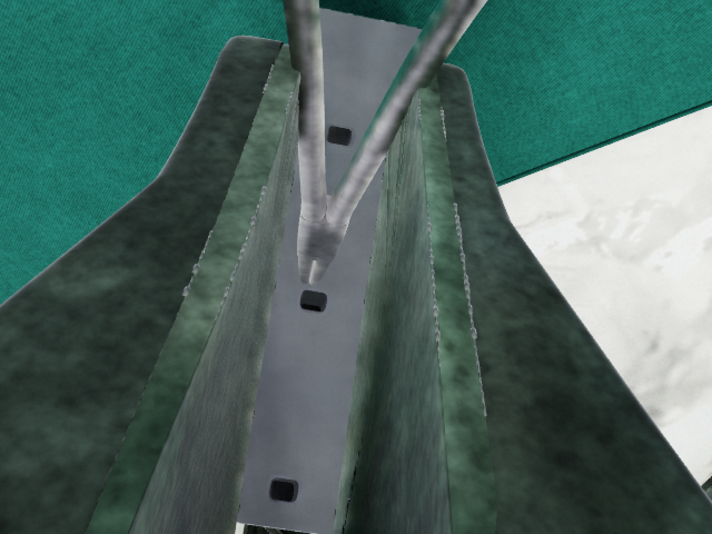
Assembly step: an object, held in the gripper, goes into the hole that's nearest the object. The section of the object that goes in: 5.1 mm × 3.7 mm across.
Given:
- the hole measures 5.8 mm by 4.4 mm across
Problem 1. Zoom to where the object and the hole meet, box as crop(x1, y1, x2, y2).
crop(230, 210, 400, 380)
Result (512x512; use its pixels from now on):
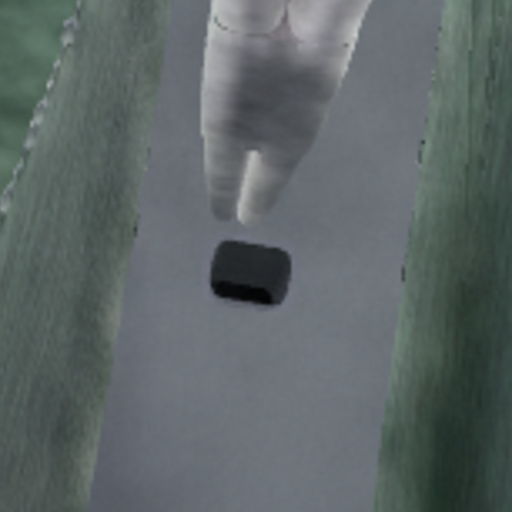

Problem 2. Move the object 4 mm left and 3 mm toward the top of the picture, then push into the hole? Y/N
No. That move goes the wrong way. Shift the object 4 mm right and 3 mm toward the top of the picture. Then guide it straight in.
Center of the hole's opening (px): x=250, y=272
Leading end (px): x=237, y=209
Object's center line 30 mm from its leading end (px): x=277, y=52
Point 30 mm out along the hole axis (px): x=300, y=152
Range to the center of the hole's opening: 18.3 cm
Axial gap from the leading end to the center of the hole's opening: 27 mm
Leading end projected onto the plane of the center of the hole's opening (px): x=200, y=311
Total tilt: 2 deg
